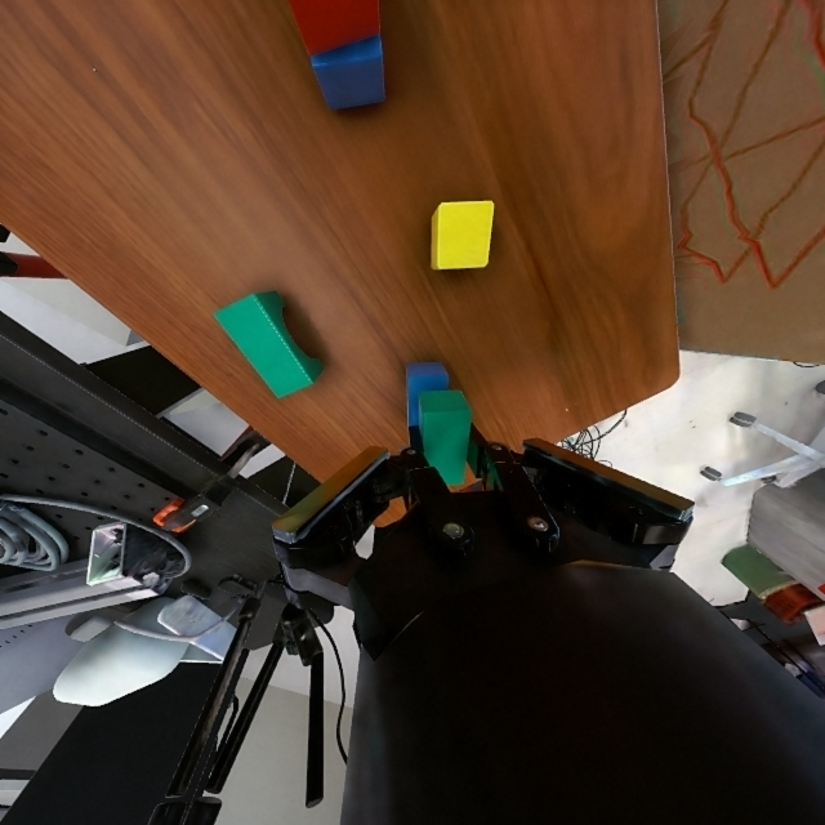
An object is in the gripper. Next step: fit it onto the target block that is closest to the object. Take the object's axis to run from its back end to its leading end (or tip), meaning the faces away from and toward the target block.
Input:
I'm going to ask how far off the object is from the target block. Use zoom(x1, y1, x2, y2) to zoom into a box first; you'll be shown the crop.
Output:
zoom(380, 350, 540, 510)
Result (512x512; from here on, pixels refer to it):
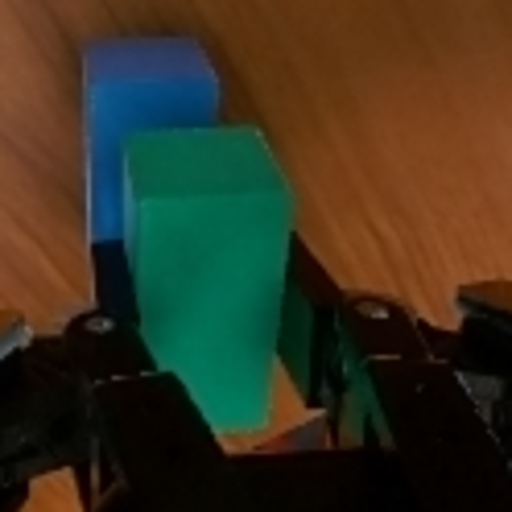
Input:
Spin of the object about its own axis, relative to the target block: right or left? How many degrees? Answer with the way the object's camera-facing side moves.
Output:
0°
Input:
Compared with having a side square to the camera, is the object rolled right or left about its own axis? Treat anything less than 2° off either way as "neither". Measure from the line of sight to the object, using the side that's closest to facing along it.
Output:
Right
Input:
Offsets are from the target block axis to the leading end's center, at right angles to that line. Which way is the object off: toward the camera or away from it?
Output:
Away from the camera, 8 mm.
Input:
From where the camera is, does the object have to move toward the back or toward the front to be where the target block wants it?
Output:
front
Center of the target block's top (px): (151, 200)
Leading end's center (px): (185, 245)
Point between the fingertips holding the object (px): (190, 276)
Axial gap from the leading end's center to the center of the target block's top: 10 mm
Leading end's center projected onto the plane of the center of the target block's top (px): (179, 222)
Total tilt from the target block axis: 1°
